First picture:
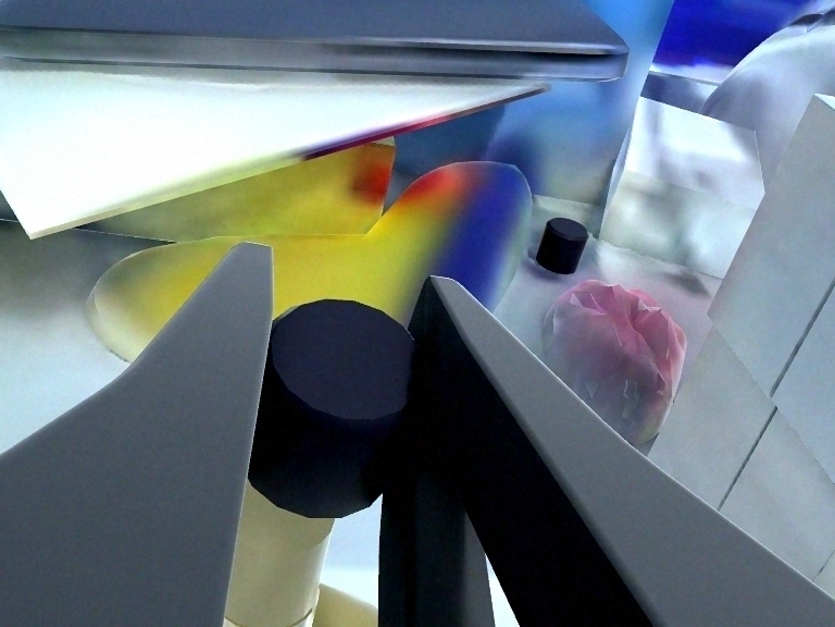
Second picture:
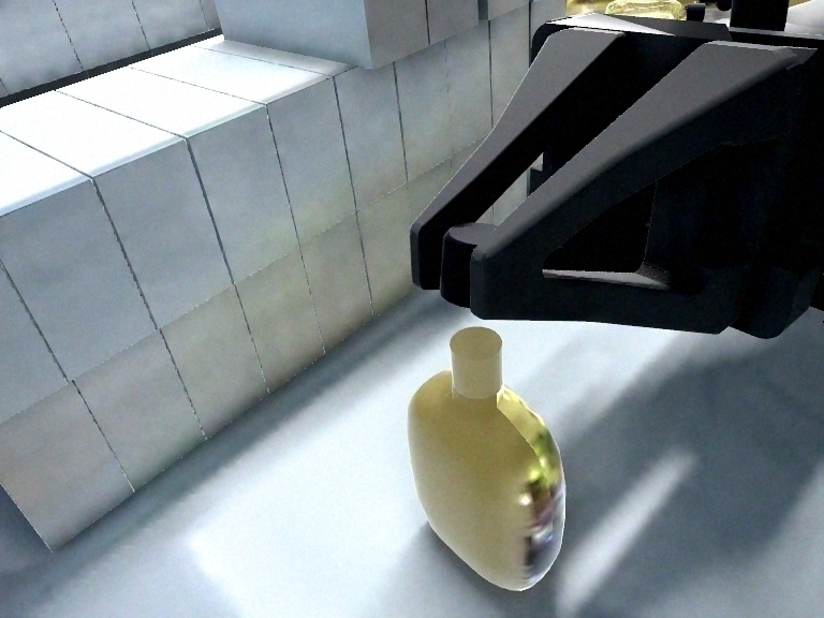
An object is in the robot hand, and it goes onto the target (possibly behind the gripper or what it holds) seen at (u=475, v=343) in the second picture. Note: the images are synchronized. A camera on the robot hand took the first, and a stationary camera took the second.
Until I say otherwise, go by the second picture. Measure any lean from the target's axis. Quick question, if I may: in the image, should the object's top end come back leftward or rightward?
It should come back 8° leftward.
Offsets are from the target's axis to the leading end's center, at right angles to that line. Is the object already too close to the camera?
No
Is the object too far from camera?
Yes
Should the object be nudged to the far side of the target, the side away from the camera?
No
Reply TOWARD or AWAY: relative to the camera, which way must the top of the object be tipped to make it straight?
TOWARD
